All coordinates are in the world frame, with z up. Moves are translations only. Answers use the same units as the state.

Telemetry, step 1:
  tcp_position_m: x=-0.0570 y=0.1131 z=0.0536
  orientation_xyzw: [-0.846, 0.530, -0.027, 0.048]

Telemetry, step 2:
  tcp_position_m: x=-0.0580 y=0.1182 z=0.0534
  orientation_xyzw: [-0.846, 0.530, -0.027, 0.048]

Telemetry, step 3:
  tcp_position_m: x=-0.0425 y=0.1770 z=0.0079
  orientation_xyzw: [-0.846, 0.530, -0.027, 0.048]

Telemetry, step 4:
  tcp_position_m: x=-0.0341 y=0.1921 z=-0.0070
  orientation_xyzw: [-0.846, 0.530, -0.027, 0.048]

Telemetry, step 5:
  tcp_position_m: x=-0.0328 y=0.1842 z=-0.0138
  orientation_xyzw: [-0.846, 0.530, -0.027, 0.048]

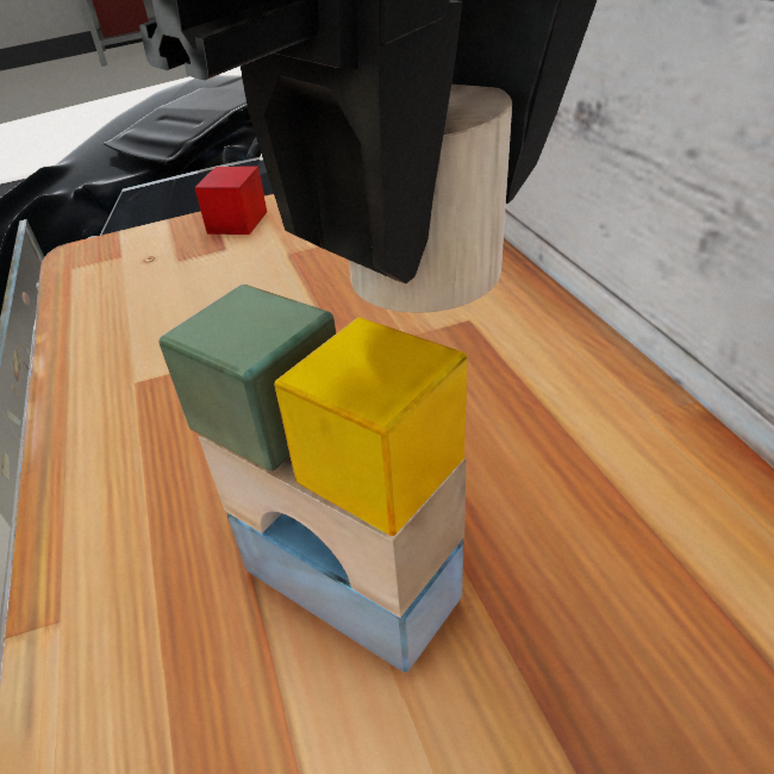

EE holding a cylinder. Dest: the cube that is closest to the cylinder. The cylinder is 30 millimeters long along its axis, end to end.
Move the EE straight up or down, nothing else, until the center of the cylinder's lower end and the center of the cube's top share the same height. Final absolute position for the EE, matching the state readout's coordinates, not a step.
x=-0.0328 y=0.1842 z=-0.0268
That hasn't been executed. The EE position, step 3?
x=-0.0425 y=0.1770 z=0.0079
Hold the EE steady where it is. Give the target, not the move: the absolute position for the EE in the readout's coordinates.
x=-0.0328 y=0.1842 z=-0.0138
